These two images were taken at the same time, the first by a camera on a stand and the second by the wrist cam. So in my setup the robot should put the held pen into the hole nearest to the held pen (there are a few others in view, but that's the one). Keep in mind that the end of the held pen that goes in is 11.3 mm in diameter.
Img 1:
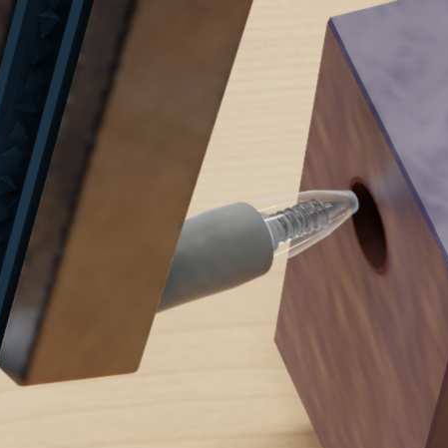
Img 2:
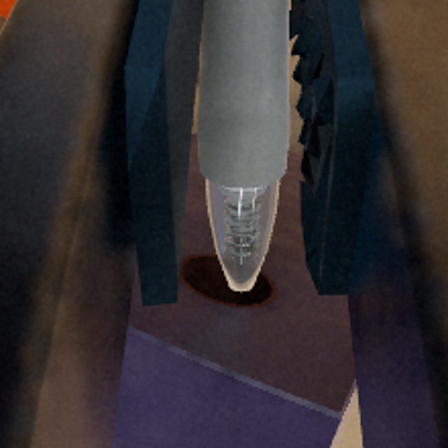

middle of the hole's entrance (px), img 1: (368, 225)
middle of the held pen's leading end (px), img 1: (351, 200)
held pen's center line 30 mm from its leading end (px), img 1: (178, 265)
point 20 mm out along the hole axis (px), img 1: (237, 261)
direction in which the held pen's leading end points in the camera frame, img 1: [0.78, -0.31, 0.55]
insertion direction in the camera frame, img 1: [0.91, -0.26, 0.32]
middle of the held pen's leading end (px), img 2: (241, 284)
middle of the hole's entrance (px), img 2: (226, 279)
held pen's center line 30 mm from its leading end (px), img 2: (243, 76)
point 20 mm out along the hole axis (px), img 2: (265, 150)
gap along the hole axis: 1.8 mm
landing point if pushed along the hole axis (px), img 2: (237, 295)
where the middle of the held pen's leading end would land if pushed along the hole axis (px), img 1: (363, 197)
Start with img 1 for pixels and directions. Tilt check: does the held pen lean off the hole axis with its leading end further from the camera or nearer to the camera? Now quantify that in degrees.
further, 15°
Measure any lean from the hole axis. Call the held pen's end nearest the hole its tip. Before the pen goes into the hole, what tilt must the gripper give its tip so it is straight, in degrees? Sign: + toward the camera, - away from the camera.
+15°
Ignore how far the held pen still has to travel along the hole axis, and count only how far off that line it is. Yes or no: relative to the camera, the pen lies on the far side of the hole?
No
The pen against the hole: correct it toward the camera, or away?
away
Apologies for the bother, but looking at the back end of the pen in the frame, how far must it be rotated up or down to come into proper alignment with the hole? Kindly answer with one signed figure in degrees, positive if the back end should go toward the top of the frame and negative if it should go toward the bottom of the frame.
+4°
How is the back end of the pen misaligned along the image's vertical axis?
Tilted down
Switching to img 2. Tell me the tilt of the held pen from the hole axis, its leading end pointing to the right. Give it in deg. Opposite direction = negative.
13
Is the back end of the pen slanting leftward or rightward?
It slants leftward.
